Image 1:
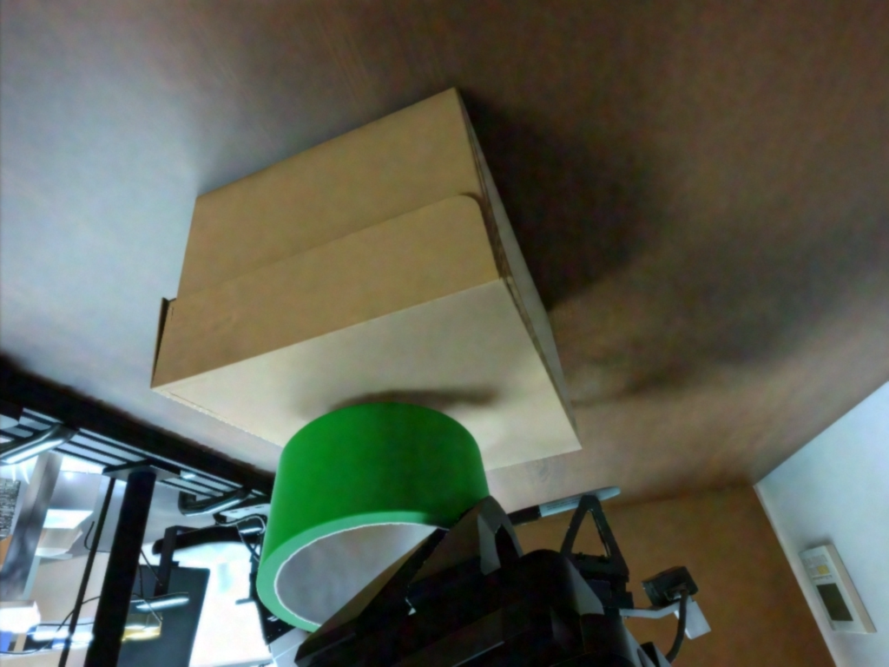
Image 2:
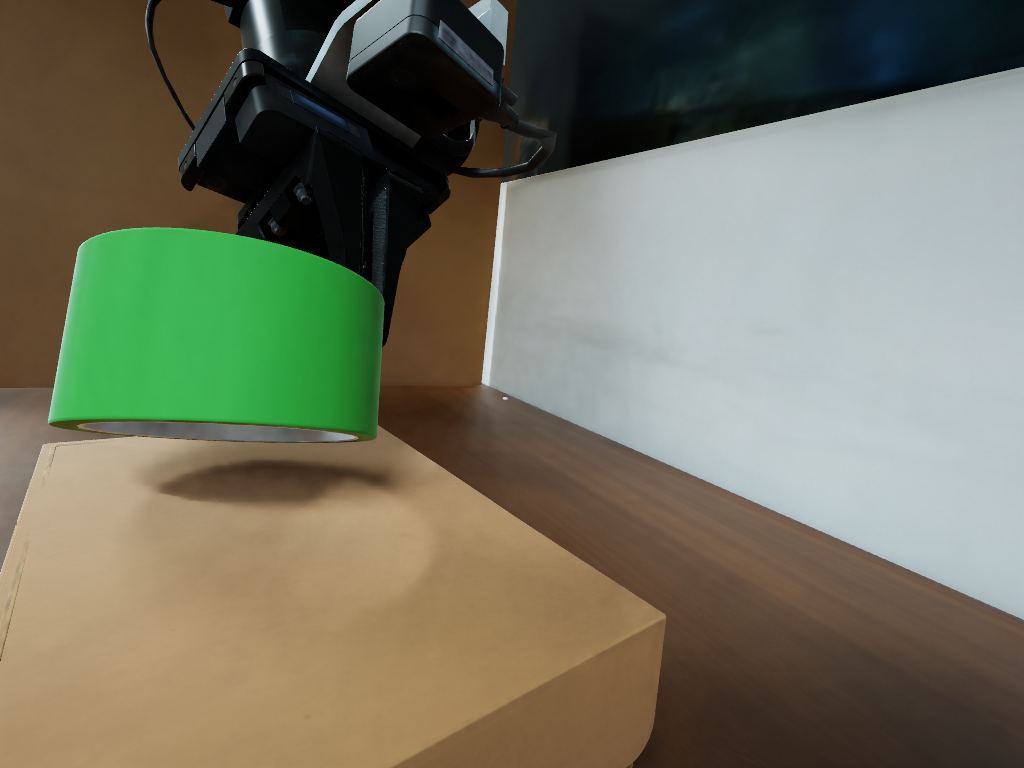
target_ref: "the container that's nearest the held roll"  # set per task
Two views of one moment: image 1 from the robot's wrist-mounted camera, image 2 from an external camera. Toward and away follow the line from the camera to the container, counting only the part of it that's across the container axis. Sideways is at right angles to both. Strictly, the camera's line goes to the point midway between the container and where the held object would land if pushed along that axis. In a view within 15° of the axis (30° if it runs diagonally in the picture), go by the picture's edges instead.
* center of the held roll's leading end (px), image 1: [381, 473]
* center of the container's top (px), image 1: [422, 429]
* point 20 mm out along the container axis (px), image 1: [426, 469]
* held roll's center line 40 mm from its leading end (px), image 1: [384, 560]
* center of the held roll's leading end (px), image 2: [232, 434]
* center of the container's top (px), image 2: [293, 511]
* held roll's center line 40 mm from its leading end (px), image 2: [245, 316]
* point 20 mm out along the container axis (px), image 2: [295, 453]
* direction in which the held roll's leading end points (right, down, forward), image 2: [-0.01, 0.98, -0.18]
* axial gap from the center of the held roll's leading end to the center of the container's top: 23 mm
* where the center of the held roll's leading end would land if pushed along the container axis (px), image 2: [231, 499]
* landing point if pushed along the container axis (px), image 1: [379, 426]

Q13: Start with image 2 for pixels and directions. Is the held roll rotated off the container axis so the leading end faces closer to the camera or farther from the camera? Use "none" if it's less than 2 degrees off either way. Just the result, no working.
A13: closer

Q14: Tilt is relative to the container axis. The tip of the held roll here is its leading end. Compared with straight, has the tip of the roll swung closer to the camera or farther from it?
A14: closer

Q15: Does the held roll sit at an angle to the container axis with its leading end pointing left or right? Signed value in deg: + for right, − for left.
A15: -4

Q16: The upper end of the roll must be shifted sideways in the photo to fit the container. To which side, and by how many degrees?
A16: Left, 4°

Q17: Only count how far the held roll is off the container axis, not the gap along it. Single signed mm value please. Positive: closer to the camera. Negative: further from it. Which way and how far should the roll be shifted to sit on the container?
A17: 13

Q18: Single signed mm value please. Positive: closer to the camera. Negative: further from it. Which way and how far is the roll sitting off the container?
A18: -13
